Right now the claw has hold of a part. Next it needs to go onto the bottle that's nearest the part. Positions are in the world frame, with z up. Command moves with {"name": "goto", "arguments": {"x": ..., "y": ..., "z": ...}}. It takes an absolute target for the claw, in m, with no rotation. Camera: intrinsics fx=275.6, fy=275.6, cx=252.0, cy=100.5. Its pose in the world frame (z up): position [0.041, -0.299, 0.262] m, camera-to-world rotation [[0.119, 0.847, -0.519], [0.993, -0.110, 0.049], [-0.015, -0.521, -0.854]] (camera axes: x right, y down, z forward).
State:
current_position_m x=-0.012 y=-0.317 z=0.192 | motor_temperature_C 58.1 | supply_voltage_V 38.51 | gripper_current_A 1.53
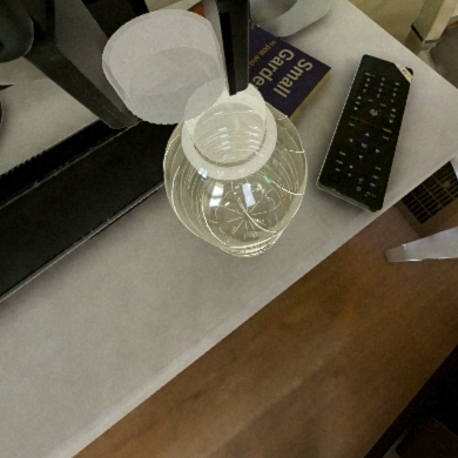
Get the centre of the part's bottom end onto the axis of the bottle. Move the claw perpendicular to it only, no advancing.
{"name": "goto", "arguments": {"x": -0.004, "y": -0.304, "z": 0.192}}
